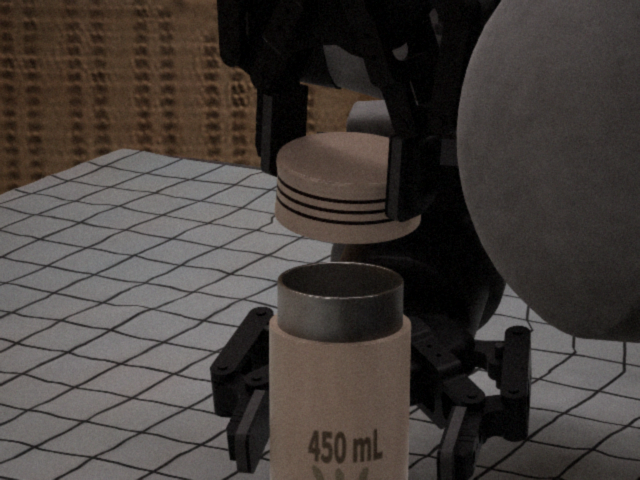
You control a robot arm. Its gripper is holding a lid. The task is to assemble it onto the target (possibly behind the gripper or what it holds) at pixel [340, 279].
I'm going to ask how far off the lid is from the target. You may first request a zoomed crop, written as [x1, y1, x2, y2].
[200, 150, 490, 440]
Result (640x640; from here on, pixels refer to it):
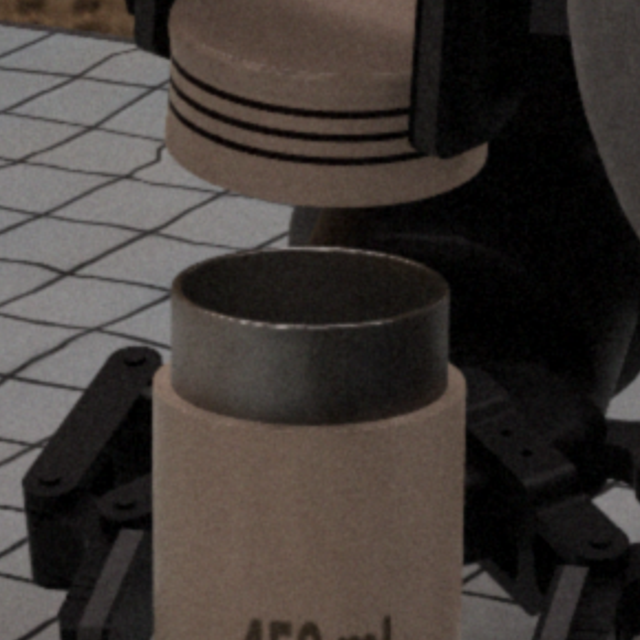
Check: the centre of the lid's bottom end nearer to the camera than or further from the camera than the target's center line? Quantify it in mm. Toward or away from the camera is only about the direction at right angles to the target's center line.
nearer, 4.9 mm
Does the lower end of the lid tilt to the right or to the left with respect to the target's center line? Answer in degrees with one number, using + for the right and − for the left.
-2
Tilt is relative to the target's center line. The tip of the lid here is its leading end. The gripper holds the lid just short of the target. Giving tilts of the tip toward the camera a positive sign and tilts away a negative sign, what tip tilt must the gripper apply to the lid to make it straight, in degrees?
+7°
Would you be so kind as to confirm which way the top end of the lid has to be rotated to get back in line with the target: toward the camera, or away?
Away
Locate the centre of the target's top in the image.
[310, 285]
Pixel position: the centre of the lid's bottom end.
[325, 143]
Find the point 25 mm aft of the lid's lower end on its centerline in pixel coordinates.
[331, 24]
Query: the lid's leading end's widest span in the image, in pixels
323 px
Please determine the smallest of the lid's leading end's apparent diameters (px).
123 px
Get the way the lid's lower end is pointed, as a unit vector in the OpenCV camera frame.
[-0.04, 0.92, 0.39]
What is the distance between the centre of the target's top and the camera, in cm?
111.8 cm
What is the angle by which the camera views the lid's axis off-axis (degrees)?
68°
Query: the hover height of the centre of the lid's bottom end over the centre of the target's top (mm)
30.3 mm
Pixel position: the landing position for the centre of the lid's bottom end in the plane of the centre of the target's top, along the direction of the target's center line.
[324, 292]
